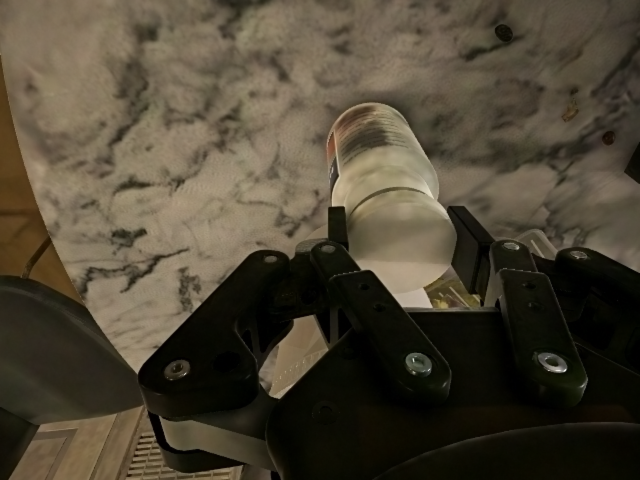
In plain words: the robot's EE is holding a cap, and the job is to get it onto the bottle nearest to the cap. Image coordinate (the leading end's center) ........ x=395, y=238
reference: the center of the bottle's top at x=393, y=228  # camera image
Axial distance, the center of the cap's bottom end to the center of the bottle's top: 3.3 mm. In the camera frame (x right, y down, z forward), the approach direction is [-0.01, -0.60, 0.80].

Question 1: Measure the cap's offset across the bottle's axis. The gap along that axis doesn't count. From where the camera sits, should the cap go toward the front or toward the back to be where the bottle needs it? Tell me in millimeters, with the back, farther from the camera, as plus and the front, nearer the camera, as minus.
-3.0 mm
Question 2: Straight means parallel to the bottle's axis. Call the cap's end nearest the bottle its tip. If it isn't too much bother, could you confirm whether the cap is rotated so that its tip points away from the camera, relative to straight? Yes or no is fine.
Yes
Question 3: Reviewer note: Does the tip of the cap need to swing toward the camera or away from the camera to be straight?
The tip needs to swing 2° toward the camera.
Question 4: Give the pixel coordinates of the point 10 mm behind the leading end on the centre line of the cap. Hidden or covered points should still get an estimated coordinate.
x=399, y=252
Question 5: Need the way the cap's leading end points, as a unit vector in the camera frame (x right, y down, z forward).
[-0.01, -0.58, 0.82]
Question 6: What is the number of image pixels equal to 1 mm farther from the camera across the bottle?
1.8
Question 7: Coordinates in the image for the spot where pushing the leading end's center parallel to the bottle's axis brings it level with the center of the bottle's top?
x=394, y=233
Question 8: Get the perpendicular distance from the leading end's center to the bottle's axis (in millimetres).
3.0 mm
